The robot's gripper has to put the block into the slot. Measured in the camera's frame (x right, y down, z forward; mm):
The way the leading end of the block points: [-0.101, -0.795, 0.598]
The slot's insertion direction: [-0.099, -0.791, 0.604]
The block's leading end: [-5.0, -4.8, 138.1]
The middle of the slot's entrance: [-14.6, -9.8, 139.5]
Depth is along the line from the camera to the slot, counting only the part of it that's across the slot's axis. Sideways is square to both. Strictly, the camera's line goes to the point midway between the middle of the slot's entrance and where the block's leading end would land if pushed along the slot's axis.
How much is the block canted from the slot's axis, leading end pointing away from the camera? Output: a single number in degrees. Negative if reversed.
0
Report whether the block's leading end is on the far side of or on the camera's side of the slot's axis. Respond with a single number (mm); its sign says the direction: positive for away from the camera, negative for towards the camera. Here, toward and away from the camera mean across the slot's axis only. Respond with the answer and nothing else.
1.8
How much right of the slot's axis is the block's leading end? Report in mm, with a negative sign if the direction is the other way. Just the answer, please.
9.0
